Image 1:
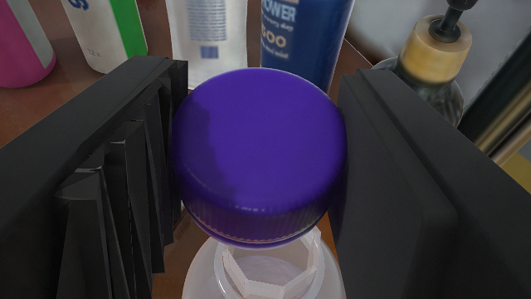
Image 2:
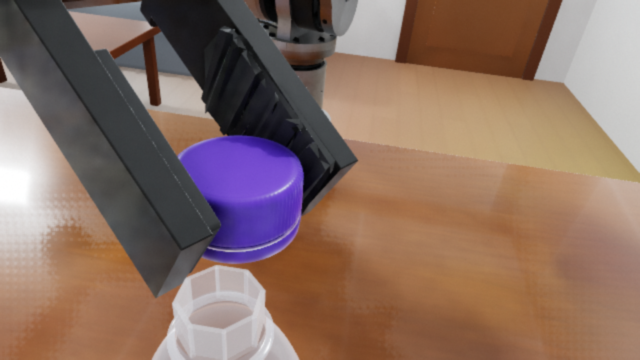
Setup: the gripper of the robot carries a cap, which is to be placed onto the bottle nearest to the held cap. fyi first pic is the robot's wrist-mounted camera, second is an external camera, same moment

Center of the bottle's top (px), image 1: (272, 241)
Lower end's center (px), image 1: (256, 178)
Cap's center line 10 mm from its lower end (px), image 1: (258, 150)
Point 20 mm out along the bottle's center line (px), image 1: (277, 205)
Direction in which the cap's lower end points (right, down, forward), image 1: [-0.06, 0.55, 0.83]
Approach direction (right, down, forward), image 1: [-0.04, 0.55, 0.83]
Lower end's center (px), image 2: (239, 220)
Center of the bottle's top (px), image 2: (220, 296)
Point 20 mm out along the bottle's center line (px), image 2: (217, 241)
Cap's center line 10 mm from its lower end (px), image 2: (238, 187)
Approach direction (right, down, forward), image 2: [-0.09, 0.83, 0.55]
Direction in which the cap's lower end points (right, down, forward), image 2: [-0.08, 0.83, 0.56]
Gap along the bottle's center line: 25.9 mm
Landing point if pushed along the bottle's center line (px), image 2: (240, 293)
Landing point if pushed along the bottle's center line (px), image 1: (254, 229)
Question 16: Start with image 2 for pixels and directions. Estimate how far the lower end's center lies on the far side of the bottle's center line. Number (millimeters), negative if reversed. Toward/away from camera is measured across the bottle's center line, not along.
0.3
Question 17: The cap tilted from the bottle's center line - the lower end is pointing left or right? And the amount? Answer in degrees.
1° right
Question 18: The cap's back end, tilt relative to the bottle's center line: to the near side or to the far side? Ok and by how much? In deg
0°
